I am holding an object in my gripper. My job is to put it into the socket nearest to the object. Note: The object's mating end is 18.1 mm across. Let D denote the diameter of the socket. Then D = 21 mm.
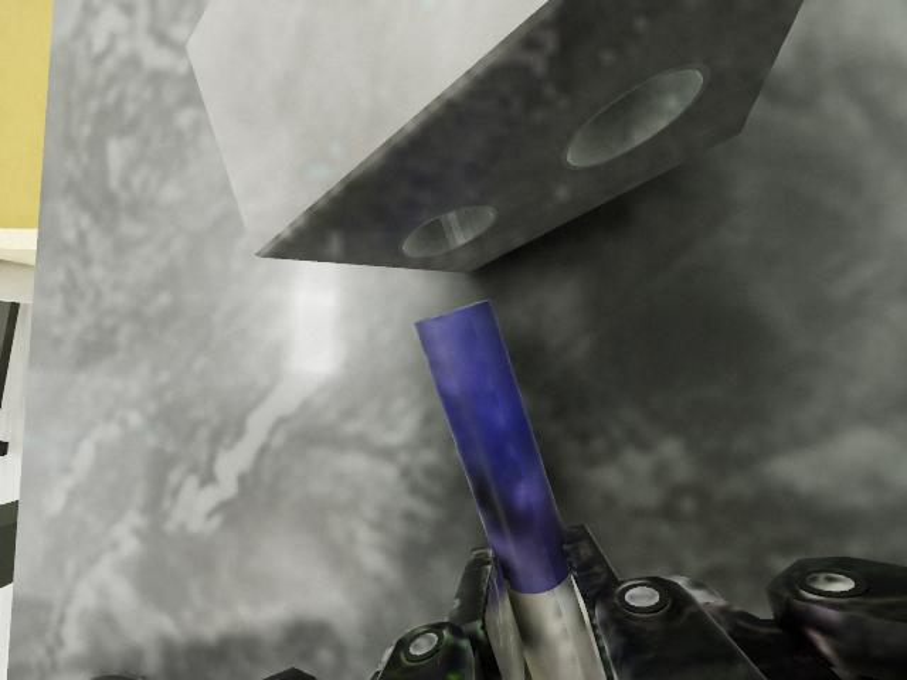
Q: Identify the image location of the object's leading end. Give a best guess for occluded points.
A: [451, 309]
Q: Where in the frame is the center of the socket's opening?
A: [448, 234]
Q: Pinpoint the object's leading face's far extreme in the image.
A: [452, 308]
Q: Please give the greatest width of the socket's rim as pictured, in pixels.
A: 96
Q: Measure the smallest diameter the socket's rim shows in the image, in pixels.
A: 33
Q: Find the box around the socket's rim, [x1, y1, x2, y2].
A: [402, 208, 493, 255]
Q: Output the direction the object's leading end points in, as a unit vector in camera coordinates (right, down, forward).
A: [-0.33, -0.94, -0.08]
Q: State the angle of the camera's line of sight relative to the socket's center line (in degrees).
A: 71
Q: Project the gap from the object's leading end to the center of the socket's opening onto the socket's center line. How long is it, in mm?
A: 15.6 mm
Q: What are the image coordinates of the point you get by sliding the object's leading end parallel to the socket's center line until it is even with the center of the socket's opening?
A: [427, 243]
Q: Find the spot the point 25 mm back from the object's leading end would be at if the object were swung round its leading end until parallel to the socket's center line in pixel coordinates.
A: [490, 417]
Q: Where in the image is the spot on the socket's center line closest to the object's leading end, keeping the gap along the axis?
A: [472, 300]
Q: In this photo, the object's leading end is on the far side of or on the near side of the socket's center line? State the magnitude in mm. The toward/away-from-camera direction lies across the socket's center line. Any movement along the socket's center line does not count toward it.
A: 0.9 mm to the far side
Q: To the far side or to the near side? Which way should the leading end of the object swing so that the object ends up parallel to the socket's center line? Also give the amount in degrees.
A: 8 deg to the far side
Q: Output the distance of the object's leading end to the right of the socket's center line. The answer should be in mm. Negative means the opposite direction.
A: -5.0
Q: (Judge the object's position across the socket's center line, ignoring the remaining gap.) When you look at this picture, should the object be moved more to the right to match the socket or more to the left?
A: right
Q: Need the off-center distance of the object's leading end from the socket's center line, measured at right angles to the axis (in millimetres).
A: 5.1
